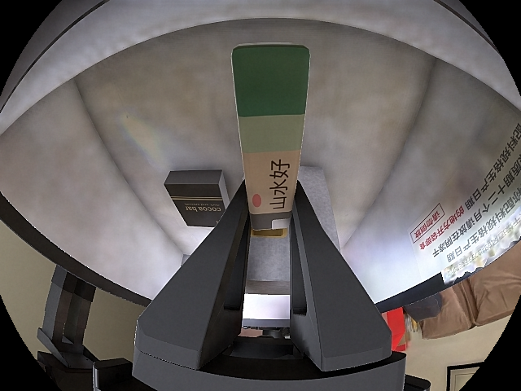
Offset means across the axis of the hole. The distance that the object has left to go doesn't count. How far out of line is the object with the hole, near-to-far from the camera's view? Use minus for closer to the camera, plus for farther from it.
-6.7 mm
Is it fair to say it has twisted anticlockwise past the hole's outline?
Yes
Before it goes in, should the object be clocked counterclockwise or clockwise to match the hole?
clockwise
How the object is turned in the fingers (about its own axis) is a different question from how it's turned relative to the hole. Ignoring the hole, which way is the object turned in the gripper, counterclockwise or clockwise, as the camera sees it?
It's turned counterclockwise in the gripper.
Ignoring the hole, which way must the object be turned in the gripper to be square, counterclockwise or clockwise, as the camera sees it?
It must be turned clockwise in the gripper.
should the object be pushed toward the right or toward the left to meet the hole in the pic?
toward the left
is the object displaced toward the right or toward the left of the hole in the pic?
toward the right
